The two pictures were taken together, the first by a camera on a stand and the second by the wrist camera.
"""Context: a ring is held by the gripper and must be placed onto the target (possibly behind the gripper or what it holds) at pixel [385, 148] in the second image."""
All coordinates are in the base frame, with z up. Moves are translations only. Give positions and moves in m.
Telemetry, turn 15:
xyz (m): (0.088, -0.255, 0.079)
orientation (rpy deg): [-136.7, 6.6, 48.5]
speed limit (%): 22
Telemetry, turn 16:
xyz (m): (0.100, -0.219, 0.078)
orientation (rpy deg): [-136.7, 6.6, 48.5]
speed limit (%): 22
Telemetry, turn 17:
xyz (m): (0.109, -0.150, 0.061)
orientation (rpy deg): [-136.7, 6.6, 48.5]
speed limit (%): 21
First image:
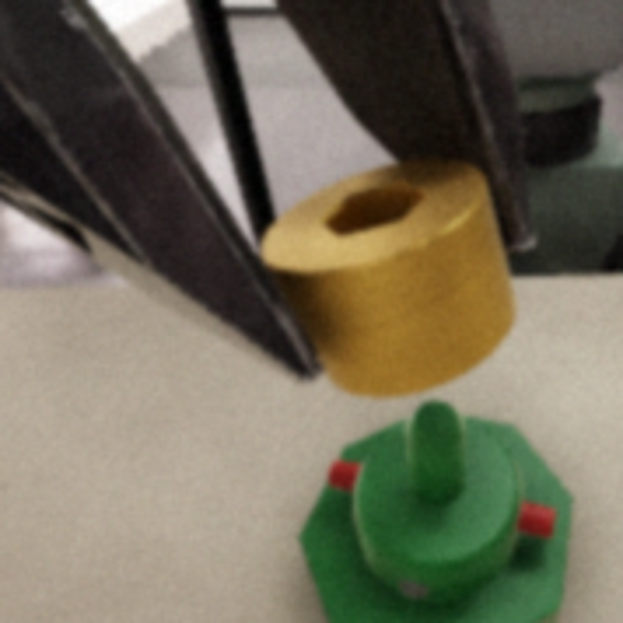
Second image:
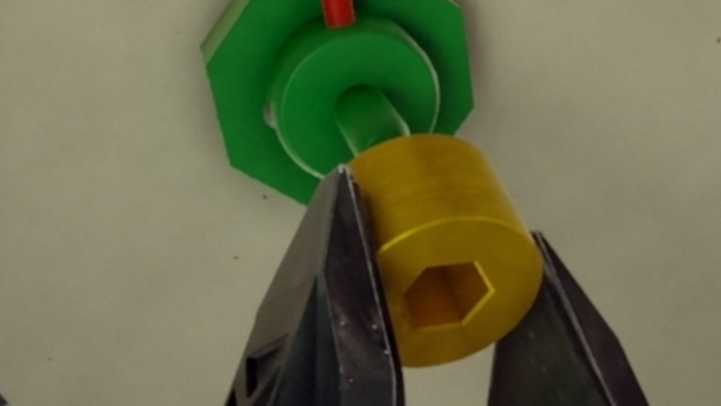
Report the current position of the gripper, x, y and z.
(0.109, -0.150, 0.061)
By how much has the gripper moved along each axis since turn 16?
(0.009, 0.069, -0.017)
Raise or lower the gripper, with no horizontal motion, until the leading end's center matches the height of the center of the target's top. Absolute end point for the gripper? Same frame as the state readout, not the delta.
(0.109, -0.150, 0.044)
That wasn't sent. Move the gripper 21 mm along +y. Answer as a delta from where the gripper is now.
(0.000, 0.021, 0.000)
